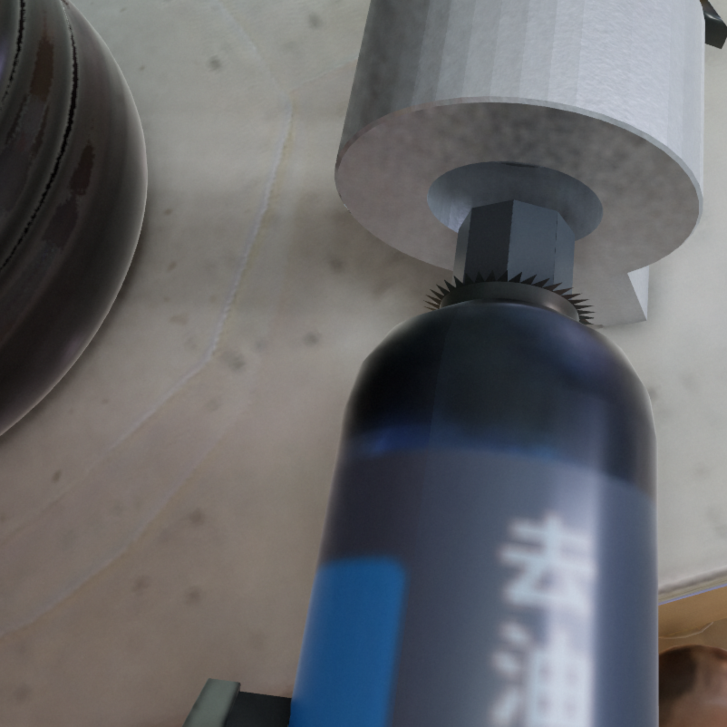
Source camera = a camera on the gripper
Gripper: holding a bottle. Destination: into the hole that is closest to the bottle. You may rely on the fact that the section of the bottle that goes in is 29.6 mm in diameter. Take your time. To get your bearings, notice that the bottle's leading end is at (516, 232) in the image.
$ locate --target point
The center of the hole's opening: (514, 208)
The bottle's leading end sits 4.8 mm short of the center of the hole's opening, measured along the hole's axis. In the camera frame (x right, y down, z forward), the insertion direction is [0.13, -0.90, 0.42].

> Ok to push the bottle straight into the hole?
Not yet. Tilt the bottle's back end 4° to the far side, pivoting on its leading end. Move the bottle 0.9 mm left. Then slide it straight in.
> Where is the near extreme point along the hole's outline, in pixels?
(519, 162)
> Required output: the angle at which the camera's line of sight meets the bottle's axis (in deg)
59
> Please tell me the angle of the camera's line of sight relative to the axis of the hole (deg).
61
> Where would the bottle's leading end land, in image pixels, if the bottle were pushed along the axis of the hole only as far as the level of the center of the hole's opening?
(518, 208)
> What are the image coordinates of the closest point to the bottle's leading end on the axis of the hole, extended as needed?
(511, 231)
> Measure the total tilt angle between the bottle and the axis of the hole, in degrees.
4
